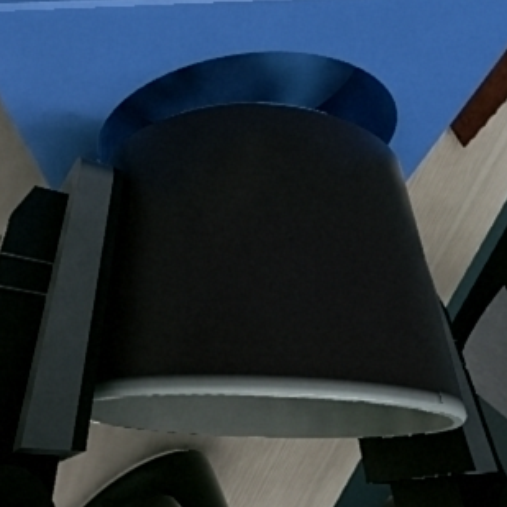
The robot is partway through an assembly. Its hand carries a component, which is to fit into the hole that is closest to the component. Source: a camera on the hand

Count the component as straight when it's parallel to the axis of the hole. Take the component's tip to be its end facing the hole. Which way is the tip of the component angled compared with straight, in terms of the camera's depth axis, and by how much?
Away from the camera, 3°

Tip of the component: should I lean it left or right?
Left.

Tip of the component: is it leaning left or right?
Right.

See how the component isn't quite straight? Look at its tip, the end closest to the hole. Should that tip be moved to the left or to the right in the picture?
Left
